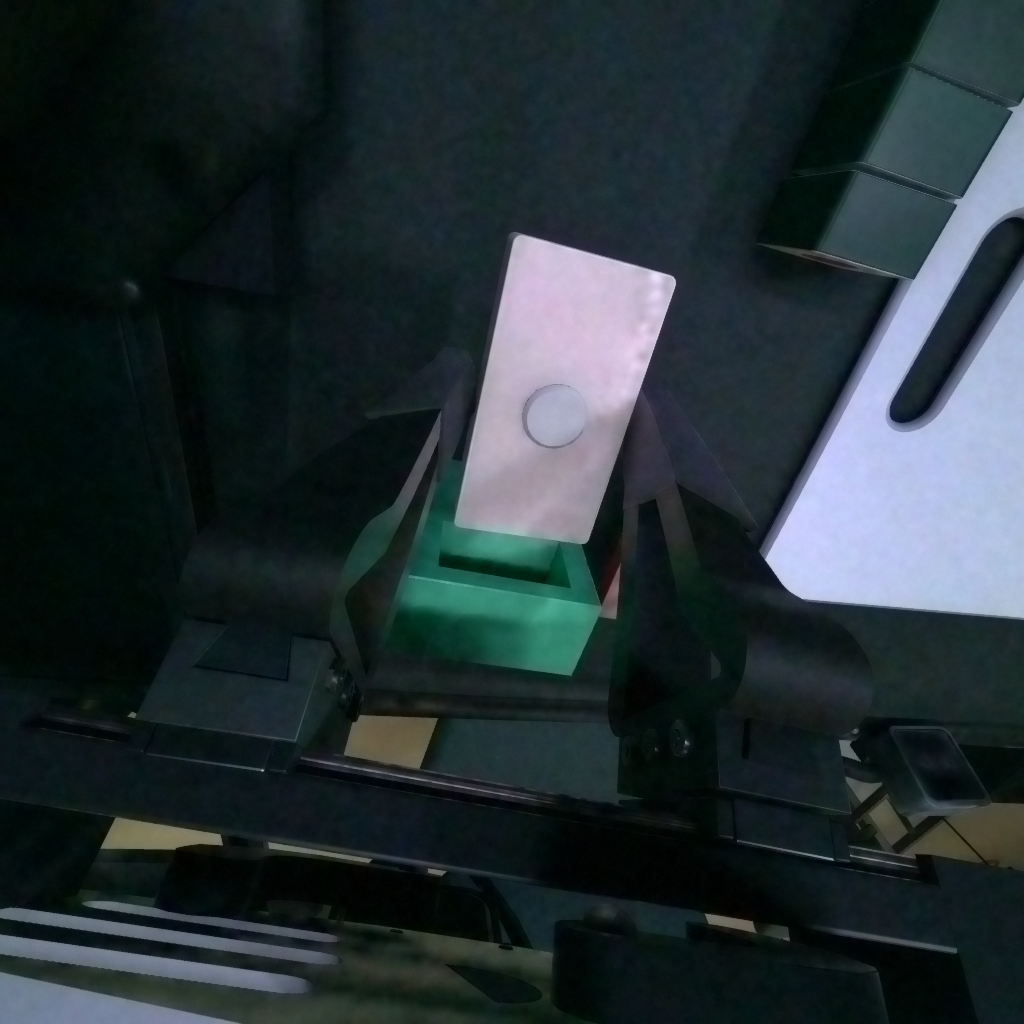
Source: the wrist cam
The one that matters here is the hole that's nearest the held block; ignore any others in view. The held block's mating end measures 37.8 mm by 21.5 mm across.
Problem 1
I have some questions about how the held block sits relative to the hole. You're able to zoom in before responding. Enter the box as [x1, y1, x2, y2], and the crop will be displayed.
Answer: [190, 290, 780, 880]
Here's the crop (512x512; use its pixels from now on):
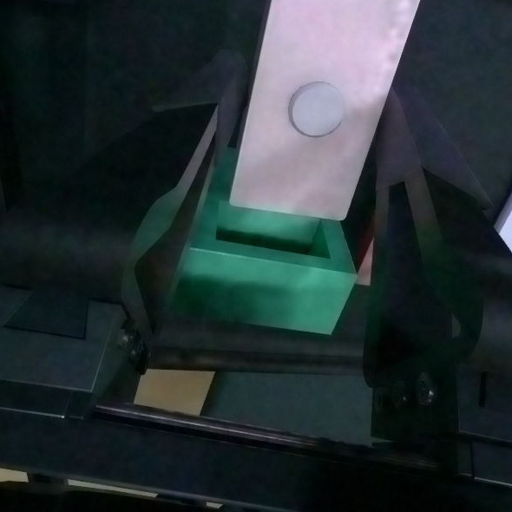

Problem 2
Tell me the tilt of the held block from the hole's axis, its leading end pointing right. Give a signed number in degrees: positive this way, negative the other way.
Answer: 1

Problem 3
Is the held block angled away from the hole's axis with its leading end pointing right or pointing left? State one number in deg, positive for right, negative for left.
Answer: 1

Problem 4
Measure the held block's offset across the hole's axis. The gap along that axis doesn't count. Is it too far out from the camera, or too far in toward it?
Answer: Too far in toward the camera, 10.8 mm.

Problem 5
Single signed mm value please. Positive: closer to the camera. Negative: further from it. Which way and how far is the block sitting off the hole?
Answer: 10.8

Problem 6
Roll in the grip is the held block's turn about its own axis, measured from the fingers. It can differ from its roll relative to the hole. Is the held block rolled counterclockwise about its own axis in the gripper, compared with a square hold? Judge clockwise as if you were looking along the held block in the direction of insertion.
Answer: yes

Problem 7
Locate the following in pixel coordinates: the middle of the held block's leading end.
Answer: (283, 197)

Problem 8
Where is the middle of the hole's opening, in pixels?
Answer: (272, 228)

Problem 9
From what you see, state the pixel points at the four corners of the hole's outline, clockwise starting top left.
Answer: (219, 199), (320, 218), (330, 259), (215, 239)

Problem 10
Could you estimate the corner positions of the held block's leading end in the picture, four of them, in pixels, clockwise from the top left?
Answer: (230, 172), (330, 190), (341, 224), (228, 205)

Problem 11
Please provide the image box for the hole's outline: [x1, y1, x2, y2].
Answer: [215, 199, 330, 259]

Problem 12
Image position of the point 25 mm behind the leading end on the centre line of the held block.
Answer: (302, 130)

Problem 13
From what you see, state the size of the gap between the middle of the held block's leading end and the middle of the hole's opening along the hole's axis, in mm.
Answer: 20.3

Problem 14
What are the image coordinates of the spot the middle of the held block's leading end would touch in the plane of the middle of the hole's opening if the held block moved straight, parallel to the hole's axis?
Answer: (269, 244)
